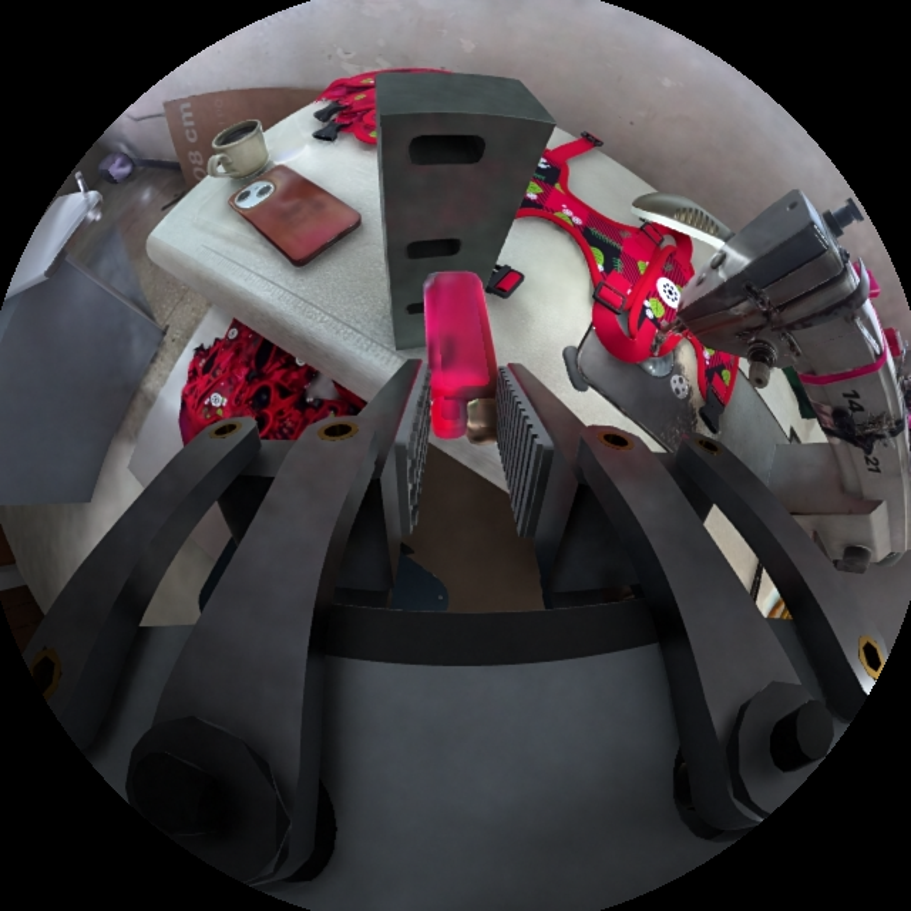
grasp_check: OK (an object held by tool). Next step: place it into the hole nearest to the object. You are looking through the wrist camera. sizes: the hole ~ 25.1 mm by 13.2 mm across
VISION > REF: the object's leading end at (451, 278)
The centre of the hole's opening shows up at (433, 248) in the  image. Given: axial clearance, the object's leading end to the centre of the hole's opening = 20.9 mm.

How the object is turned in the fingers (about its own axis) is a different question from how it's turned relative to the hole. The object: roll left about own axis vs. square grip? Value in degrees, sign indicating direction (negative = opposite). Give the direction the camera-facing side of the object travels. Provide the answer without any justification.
-1

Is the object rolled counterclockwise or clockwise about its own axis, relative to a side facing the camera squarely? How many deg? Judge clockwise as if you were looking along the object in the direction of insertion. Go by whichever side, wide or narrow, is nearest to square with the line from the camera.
Clockwise, 8°

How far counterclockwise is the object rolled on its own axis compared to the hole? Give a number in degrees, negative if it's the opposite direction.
+3

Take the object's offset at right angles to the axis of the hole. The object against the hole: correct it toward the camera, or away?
away

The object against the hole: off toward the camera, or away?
toward the camera

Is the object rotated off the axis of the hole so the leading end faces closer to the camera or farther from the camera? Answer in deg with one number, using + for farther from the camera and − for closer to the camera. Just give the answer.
+14

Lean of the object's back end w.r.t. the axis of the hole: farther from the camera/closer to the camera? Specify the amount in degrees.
Closer, 14°
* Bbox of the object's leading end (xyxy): [427, 269, 474, 287]
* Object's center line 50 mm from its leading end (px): (463, 375)
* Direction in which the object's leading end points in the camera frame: [-0.09, -0.95, 0.29]
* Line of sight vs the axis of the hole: 51°
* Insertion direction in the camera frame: [-0.19, -0.98, 0.05]
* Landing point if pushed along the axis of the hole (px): (442, 243)
